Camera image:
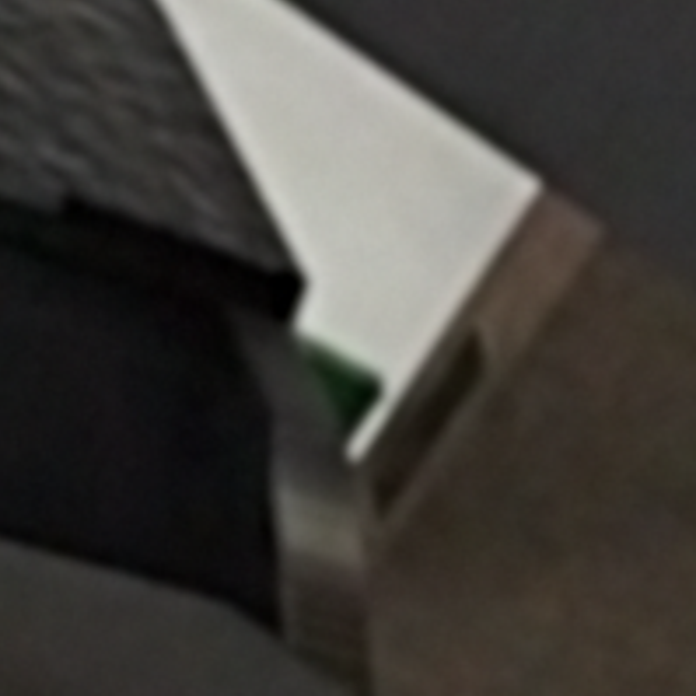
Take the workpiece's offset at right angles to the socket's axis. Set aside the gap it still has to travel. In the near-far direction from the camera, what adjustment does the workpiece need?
Move it nearer the camera.
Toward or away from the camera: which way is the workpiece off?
Away from the camera
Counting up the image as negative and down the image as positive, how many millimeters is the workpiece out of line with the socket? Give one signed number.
+3.1 mm
